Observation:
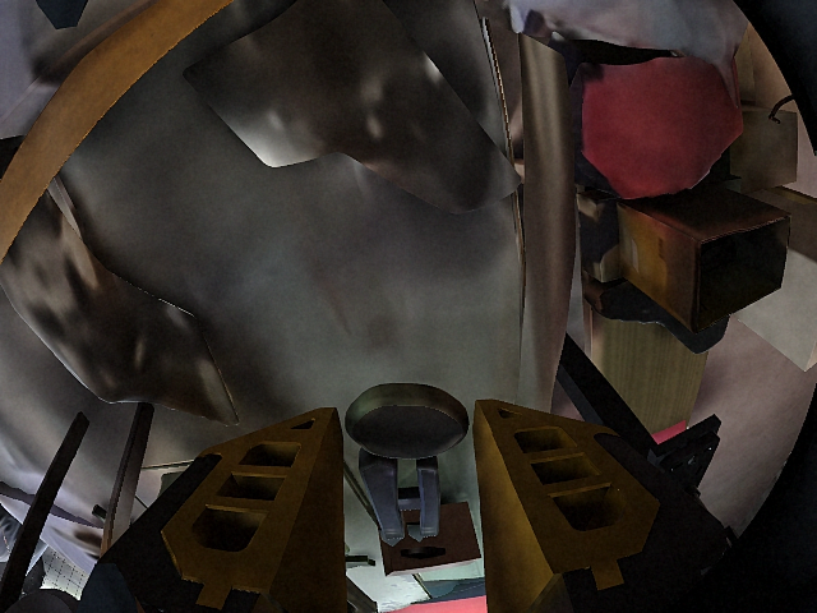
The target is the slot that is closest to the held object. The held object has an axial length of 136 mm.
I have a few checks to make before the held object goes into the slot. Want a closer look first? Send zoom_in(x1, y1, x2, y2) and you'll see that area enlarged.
zoom_in(300, 393, 520, 613)
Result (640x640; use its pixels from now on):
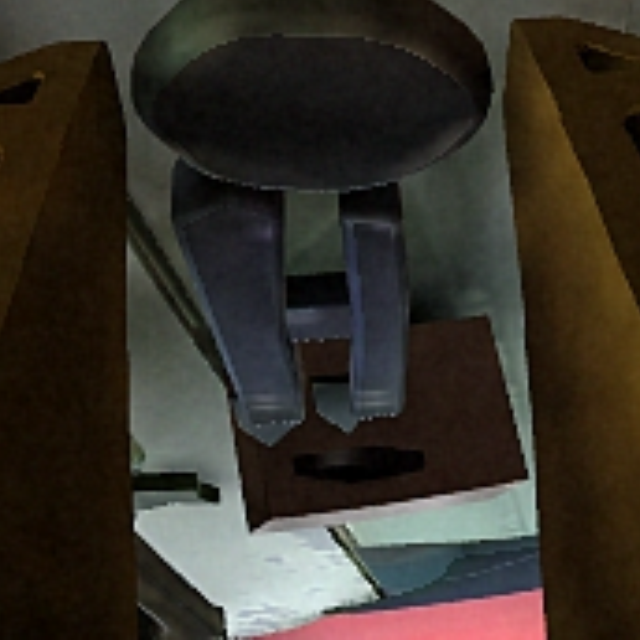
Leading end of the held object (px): (309, 437)
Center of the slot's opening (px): (360, 464)
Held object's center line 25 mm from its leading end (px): (302, 400)
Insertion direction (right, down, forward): [-0.23, 0.73, 0.64]
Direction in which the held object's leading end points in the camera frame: [0.04, 0.76, 0.64]
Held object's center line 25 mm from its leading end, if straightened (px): (344, 404)
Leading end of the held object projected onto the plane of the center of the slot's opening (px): (282, 462)
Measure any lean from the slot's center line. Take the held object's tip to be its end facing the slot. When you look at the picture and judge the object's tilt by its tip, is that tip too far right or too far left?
The tip is too far right.
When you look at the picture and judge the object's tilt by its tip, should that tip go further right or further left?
The tip should go further left.
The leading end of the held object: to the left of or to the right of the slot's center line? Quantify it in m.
Left, 0.0159 m
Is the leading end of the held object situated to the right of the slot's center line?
No
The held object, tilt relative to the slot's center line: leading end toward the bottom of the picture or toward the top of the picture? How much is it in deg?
Down, 1°
